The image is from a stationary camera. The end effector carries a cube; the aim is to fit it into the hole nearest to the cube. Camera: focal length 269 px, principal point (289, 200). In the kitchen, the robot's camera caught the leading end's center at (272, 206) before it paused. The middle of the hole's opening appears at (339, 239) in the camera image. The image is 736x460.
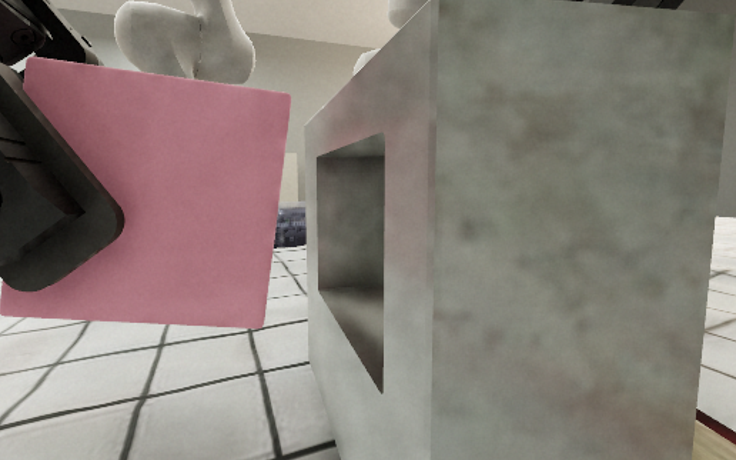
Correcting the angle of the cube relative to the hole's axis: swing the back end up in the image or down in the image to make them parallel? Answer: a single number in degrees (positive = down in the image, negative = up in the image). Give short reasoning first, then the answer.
Leading end at (272, 206)
30 mm back along its center line: (168, 194)
If it were straight, that would be at (166, 210)
The difference has a component of 16.3 px up in the image
At about 3.49 px/mm, that's 16.3 / 3.49 = 4.7 mm
Its back end leans asin(4.7 / 30) = 9° that way, so its leading end points down in the image
So: +9
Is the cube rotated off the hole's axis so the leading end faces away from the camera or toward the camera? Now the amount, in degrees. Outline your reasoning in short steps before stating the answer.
If it were straight, the cube would be seen about 86° from end-on
It's seen about 87° from end-on
Its back end leans 87 - 86 = 1° away from the camera, so its leading end points toward the camera
So: toward, 1°
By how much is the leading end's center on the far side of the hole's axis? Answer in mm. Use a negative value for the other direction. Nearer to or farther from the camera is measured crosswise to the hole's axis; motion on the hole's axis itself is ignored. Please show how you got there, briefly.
Leading end at (272, 206), hole at (339, 239)
Gap along the axis ≈ 18.8 mm
Pushed straight in, it lands at (332, 204)
Its miss has a component of 4.8 px away from the camera
Scale that way ≈ 1.03 px/mm
Offset = 4.8 / 1.03 = 4.7 mm
So: +4.7
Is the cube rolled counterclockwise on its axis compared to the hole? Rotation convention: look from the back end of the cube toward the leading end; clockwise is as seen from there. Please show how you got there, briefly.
Across its leading end, its midline runs from (261, 289) to (282, 123)
Matched to the hole, that would run from (261, 287) to (282, 122)
So it's rolled about 2° counterclockwise
So: yes
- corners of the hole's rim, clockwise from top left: (316, 156), (384, 131), (383, 398), (318, 291)
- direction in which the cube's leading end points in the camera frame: [0.99, 0.12, 0.12]
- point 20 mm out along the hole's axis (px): (270, 243)
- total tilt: 9°
